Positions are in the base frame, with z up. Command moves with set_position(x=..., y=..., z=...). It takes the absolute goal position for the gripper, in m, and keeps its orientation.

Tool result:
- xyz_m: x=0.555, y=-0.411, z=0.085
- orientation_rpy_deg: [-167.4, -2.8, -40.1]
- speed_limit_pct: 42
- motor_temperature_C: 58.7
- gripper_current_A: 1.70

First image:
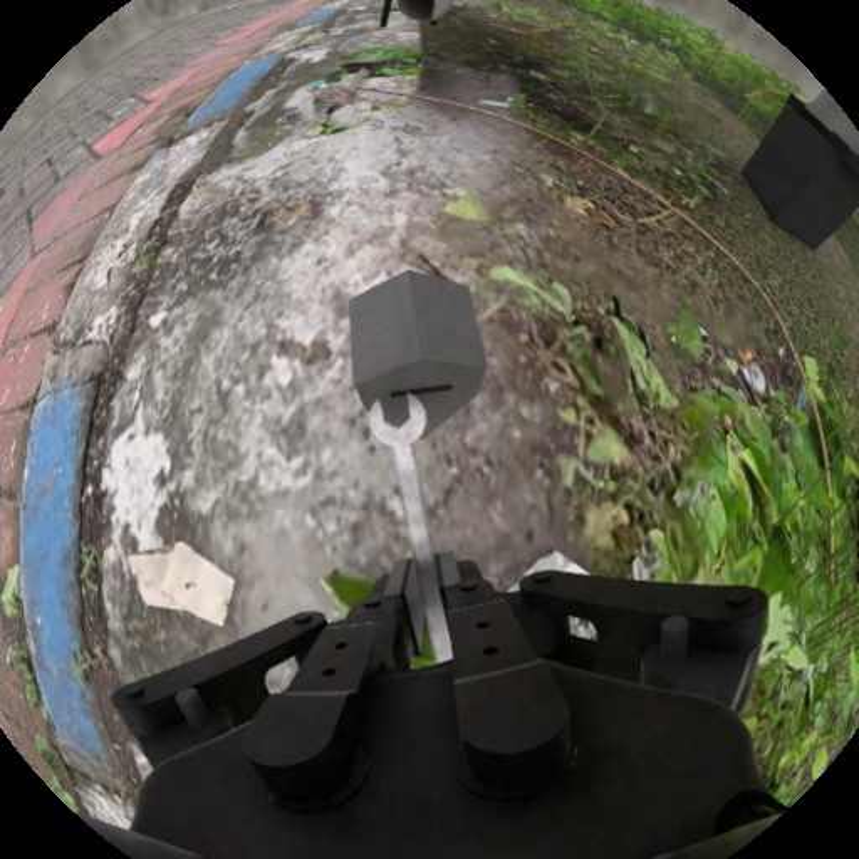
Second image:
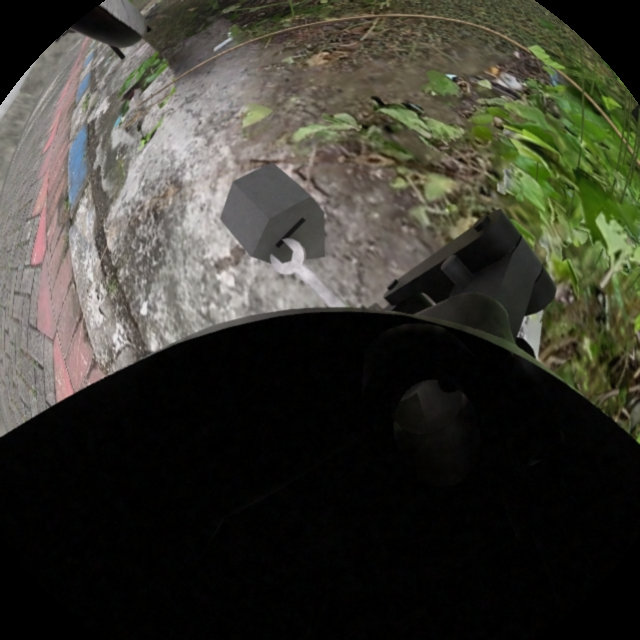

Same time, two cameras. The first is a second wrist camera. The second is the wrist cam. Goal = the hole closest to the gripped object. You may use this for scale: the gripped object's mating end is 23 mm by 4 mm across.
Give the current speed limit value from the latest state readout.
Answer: 42%
